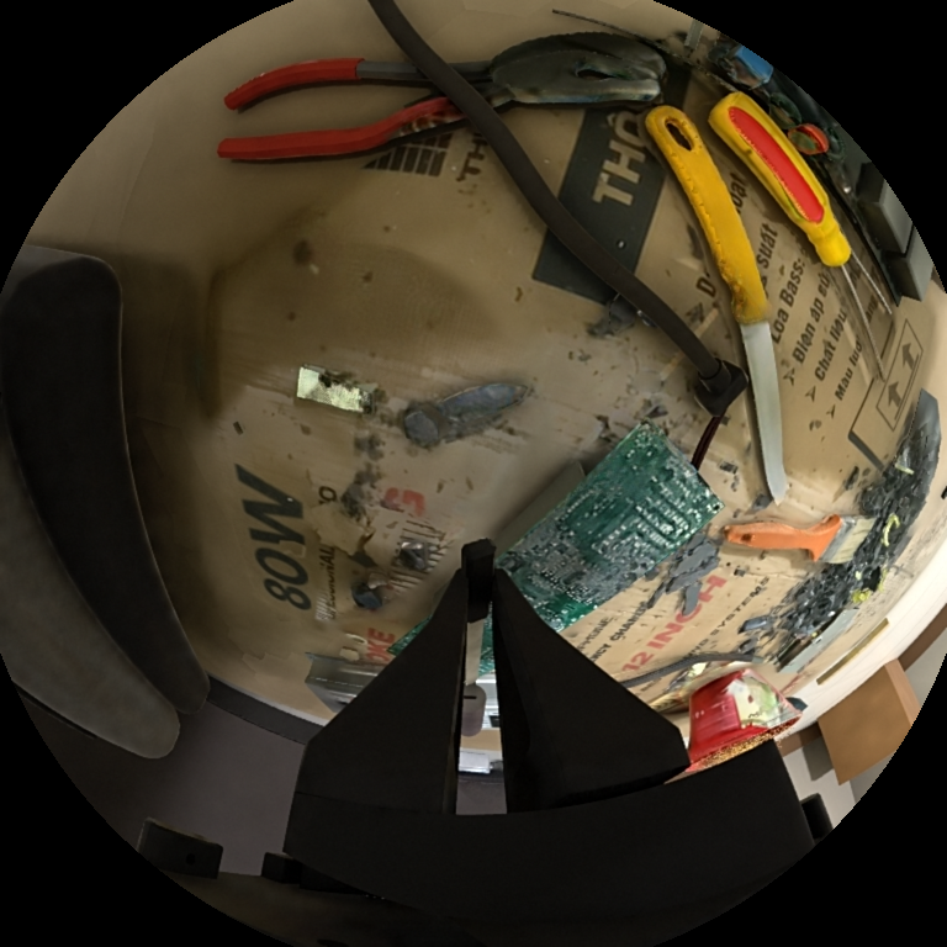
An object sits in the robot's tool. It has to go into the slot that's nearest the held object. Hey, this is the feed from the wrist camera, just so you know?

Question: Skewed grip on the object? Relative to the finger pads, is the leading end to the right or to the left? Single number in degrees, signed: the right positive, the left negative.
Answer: 0

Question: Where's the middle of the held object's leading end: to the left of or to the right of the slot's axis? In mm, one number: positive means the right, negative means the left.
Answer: 0.6

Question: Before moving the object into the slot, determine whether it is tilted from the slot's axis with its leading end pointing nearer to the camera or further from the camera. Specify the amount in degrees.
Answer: further, 5°

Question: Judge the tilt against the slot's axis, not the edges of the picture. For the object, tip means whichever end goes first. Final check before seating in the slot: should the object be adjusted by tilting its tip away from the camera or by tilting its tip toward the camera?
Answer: It should be adjusted by tilting its tip 5° toward the camera.

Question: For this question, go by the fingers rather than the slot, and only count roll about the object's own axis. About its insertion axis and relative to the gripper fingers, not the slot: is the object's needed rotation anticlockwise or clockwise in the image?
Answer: clockwise

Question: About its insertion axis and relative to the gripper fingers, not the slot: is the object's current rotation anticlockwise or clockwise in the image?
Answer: anticlockwise

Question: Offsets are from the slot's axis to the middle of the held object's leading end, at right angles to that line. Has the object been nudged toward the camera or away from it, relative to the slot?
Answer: Away from it

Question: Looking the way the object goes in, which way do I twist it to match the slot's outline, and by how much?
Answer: Clockwise, 28°

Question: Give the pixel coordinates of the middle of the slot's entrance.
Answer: (469, 697)

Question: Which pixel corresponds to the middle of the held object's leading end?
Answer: (471, 683)

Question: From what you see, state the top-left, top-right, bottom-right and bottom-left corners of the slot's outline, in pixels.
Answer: (462, 695), (476, 696), (476, 699), (462, 698)

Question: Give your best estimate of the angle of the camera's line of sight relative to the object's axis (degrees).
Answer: 19°

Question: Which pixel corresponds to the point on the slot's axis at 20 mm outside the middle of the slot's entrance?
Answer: (470, 682)

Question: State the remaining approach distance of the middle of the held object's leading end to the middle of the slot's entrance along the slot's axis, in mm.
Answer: 3.0 mm

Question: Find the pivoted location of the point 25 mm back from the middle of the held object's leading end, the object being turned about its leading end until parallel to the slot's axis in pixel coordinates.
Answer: (472, 662)

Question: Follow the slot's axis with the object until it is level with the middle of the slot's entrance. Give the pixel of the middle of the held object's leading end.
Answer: (471, 685)
